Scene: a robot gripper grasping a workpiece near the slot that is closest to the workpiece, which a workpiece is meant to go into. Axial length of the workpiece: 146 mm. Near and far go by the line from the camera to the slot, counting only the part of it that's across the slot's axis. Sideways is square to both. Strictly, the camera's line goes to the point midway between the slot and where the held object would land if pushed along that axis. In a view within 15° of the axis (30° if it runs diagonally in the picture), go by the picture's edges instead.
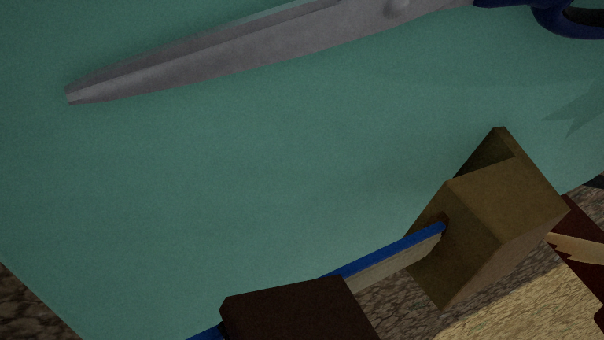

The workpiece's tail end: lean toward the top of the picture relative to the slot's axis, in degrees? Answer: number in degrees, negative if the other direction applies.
-1
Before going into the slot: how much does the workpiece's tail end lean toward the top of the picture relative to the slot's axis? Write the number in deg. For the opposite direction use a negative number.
-1
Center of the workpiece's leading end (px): (434, 237)
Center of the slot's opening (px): (432, 231)
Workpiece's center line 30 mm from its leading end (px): (362, 272)
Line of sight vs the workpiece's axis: 40°
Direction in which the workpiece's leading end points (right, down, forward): [0.72, -0.21, 0.66]
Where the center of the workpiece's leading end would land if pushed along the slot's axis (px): (436, 236)
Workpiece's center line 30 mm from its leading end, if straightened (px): (360, 270)
